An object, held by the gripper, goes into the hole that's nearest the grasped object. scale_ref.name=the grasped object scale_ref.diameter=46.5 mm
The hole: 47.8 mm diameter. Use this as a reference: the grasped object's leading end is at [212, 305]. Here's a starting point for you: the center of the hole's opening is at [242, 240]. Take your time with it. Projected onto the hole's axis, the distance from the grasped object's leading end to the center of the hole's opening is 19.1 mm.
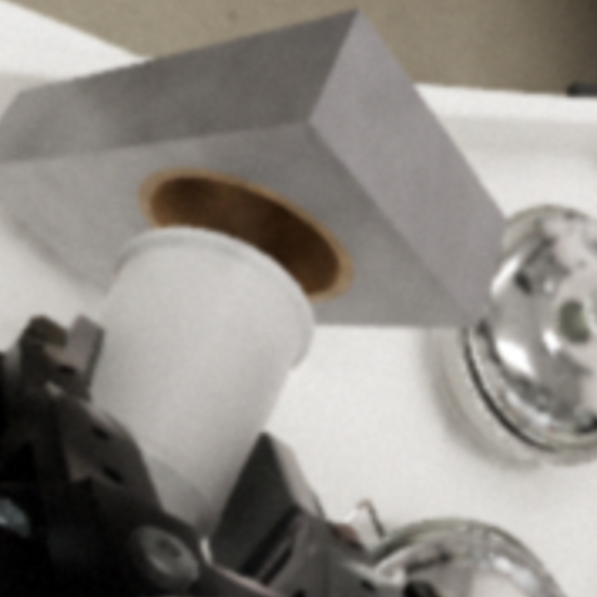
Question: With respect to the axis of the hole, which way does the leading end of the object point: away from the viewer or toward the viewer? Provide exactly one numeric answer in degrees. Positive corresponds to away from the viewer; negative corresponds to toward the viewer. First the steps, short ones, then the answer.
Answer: If it were straight, the object would be seen about 69° from end-on
It's seen about 51° from end-on
Its tail end leans 69 - 51 = 18° toward the viewer, so its leading end points away from the viewer
Final answer: 18

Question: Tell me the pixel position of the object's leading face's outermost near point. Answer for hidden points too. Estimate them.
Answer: [244, 241]

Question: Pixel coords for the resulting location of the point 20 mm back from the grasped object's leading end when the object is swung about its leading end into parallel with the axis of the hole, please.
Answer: [174, 382]

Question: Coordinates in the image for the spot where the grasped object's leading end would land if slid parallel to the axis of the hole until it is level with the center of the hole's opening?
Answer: [246, 236]
